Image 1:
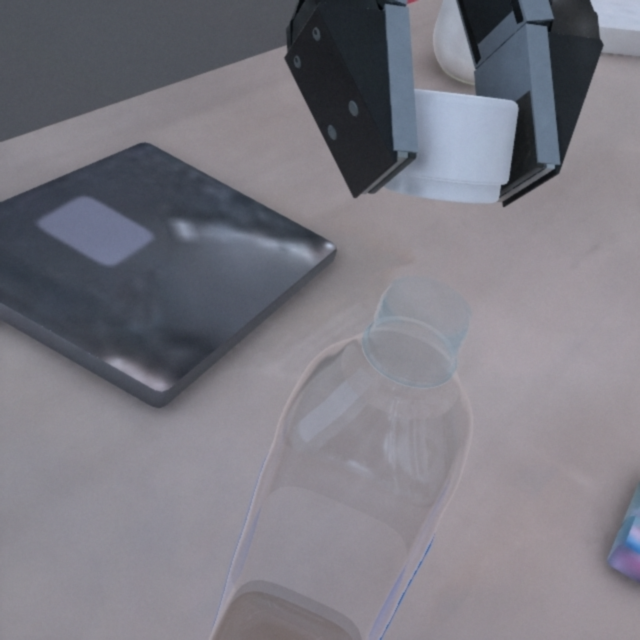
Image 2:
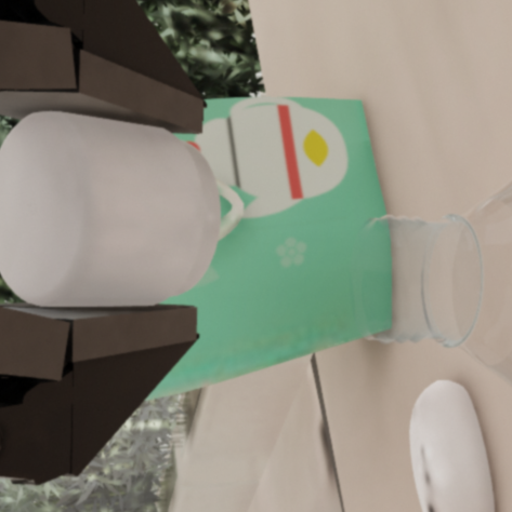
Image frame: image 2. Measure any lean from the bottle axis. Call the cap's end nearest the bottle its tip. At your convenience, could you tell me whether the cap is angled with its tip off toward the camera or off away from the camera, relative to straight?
Away

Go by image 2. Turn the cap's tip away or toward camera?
toward

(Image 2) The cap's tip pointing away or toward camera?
away

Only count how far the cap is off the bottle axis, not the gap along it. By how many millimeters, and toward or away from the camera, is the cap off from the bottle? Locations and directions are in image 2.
1.2 mm away from the camera.

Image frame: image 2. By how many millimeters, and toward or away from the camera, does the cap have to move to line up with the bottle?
1.2 mm toward the camera.

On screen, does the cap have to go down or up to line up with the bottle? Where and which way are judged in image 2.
Down
